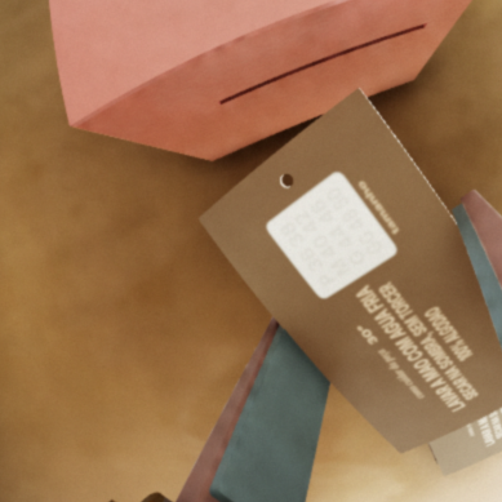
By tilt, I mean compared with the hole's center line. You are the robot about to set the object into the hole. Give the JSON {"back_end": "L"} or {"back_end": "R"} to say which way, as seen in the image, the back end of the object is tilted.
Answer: {"back_end": "R"}
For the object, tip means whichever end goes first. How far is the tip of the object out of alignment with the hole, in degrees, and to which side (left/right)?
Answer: 14 degrees, left
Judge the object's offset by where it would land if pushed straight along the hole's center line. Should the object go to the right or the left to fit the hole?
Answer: It should go to the right.
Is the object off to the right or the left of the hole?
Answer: It's off to the left.
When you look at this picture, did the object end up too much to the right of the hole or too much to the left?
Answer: left
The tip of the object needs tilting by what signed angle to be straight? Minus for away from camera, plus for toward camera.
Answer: -2°
